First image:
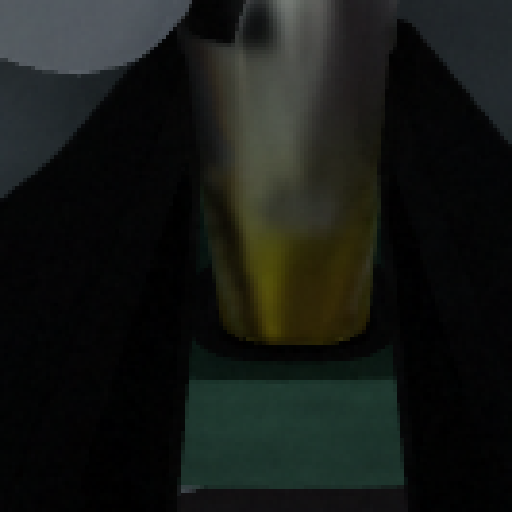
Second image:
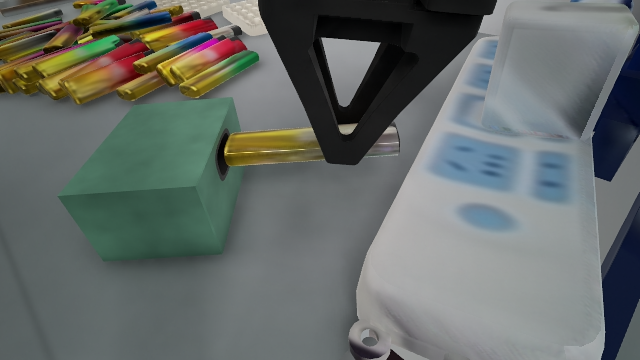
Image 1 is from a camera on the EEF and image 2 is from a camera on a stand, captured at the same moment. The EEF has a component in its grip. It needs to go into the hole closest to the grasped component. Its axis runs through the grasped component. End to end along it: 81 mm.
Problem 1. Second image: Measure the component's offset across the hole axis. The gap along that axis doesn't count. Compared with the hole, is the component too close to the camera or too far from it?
Too close
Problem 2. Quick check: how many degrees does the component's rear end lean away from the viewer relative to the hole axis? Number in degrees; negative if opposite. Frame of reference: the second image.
-1
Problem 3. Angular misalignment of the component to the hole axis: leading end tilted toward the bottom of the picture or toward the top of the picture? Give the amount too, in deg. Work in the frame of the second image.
0°
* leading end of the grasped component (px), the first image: (294, 316)
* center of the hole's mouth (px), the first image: (293, 307)
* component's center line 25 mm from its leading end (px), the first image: (292, 235)
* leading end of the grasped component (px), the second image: (228, 149)
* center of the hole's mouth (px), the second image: (224, 153)
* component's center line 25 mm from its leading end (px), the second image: (279, 145)
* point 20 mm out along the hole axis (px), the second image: (265, 150)
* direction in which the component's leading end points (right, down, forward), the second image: [-1.00, 0.06, 0.07]
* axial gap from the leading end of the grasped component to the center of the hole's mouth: 0.25 cm
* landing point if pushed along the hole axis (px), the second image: (223, 149)
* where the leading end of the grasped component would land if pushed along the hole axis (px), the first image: (295, 323)
